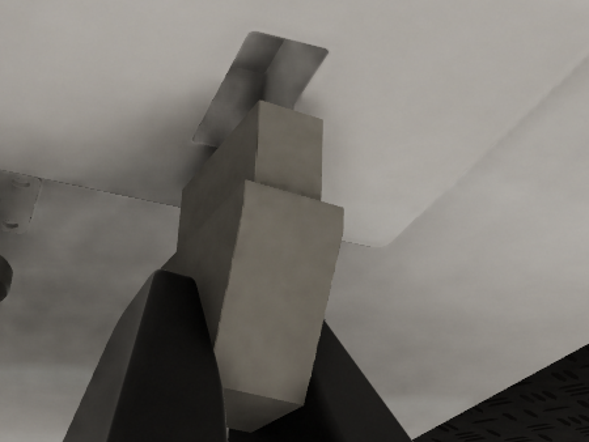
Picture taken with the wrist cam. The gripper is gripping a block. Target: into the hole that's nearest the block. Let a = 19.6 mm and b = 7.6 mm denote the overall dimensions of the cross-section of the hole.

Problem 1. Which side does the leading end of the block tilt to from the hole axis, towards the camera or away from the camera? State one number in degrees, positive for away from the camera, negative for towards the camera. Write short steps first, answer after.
Leading end at (248, 157)
20 mm back along its center line: (236, 347)
If it were straight, that would be at (234, 348)
The difference has a component of 0.8 px towards the camera
At about 4.07 px/mm, that's 0.8 / 4.07 = 0.2 mm
Its rear end leans asin(0.2 / 20) = 1° that way, so its leading end points away from the camera
Final answer: 1
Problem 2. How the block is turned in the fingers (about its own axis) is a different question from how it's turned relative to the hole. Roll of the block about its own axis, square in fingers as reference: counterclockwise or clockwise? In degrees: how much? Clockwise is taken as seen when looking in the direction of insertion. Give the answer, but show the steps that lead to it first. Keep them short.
Across its leading end, its midline runs from (217, 148) to (277, 166)
Square in the fingers, that would run from (218, 147) to (277, 166)
So it's rolled about 1° counterclockwise
Final answer: Counterclockwise, 1°
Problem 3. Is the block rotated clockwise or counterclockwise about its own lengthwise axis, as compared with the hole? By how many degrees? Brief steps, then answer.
Across its leading end, its midline runs from (217, 148) to (277, 166)
Matched to the hole, that would run from (216, 150) to (279, 164)
So it's rolled about 7° clockwise
Final answer: Clockwise, 7°
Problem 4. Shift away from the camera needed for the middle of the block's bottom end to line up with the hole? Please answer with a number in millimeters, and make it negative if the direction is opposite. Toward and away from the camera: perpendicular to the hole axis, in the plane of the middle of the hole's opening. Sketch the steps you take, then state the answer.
Leading end at (248, 157), hole at (255, 100)
Gap along the axis ≈ 4.4 mm
Pushed straight in, it lands at (250, 119)
Its miss has a component of 19.9 px away from the camera
Scale that way ≈ 5.77 px/mm
Offset = 19.9 / 5.77 = 3.4 mm
Final answer: -3.4
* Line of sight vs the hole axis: 55°
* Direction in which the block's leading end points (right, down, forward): [0.09, -0.88, 0.46]
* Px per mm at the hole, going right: 10.3
